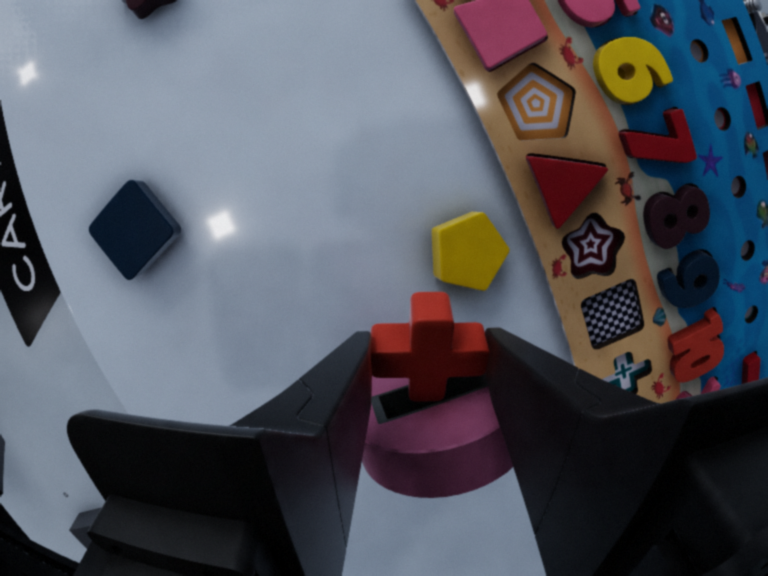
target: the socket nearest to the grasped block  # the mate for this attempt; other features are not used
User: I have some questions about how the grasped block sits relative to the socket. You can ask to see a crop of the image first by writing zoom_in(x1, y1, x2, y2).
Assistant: zoom_in(330, 240, 590, 500)
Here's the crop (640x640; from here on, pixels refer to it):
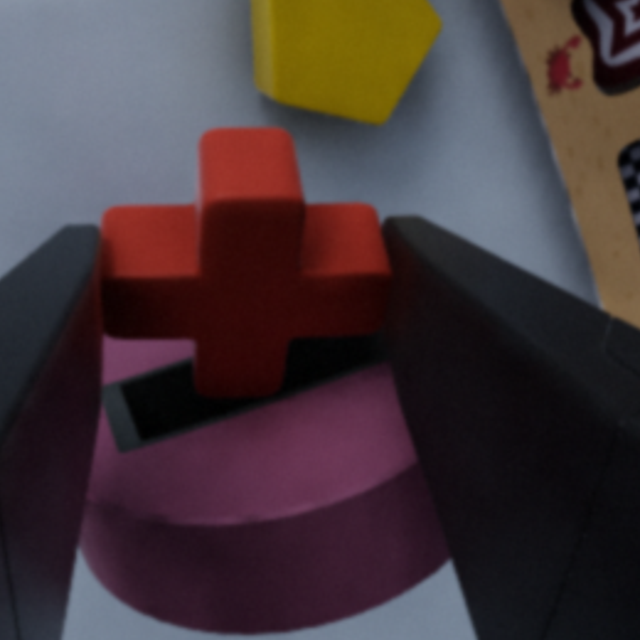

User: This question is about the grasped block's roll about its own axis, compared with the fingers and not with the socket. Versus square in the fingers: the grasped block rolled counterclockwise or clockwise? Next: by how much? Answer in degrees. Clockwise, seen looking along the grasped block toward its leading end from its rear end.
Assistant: Clockwise, 1°

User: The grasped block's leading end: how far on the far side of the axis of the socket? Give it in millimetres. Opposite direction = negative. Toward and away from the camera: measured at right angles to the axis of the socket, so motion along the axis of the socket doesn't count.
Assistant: -3.4

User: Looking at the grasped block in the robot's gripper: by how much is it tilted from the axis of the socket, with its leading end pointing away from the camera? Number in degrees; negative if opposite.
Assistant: 21

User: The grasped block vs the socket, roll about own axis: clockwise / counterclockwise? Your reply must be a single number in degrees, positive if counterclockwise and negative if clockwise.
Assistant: -15

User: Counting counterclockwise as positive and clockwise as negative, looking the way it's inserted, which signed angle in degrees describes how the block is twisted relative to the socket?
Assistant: -15°

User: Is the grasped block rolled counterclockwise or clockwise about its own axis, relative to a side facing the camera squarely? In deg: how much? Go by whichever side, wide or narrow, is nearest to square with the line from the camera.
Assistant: Counterclockwise, 7°

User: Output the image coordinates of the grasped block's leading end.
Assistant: [234, 362]

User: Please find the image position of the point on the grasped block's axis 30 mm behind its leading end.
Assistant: [249, 181]

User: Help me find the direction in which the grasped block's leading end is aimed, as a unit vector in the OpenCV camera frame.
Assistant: [0.02, 0.81, 0.59]

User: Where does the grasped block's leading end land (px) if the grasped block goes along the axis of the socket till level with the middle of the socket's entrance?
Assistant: [240, 387]
